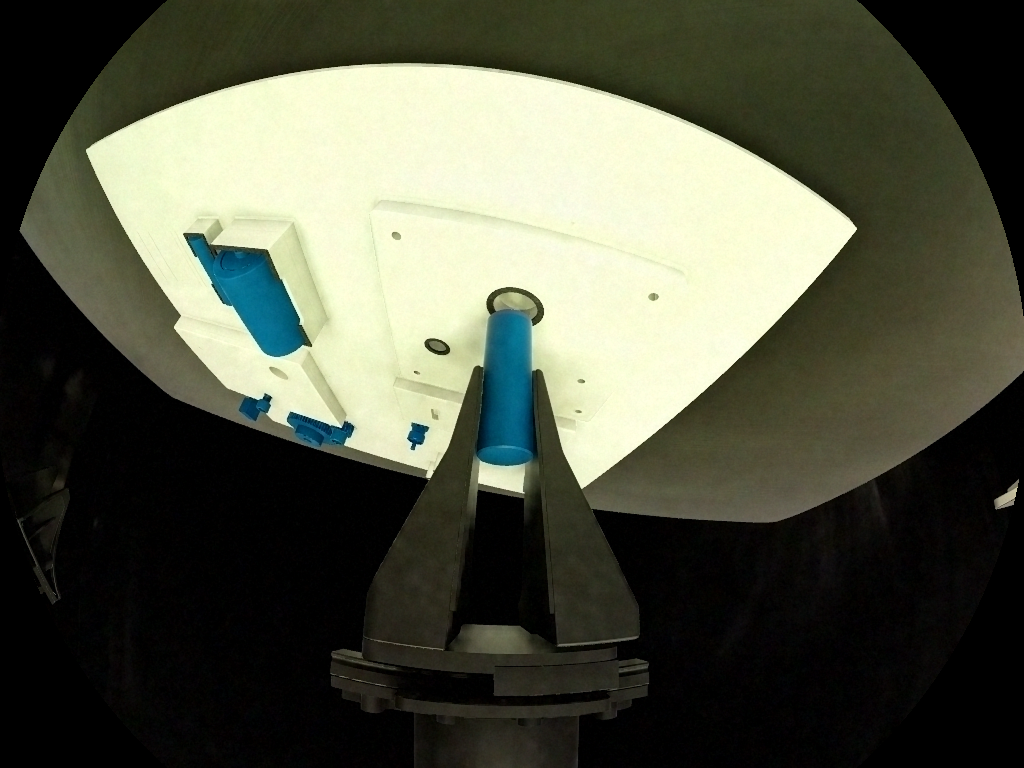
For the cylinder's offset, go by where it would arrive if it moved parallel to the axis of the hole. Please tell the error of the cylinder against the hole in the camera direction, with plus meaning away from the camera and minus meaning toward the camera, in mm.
-3.5 mm
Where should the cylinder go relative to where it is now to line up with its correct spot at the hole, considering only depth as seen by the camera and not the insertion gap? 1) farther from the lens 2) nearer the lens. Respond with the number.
1
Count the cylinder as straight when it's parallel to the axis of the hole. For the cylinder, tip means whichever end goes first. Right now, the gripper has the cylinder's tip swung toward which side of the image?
Left
